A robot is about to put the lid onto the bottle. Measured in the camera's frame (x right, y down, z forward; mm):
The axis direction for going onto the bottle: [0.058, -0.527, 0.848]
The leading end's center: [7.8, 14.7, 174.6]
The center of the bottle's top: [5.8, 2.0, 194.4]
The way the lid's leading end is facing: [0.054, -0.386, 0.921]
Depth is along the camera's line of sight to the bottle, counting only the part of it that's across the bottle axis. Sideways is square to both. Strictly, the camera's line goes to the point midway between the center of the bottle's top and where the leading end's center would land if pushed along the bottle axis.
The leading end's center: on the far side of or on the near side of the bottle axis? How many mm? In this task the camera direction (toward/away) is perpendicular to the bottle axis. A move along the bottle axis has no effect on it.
0 mm

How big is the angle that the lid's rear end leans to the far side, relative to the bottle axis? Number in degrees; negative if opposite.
-9

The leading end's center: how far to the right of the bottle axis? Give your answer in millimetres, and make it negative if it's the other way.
3
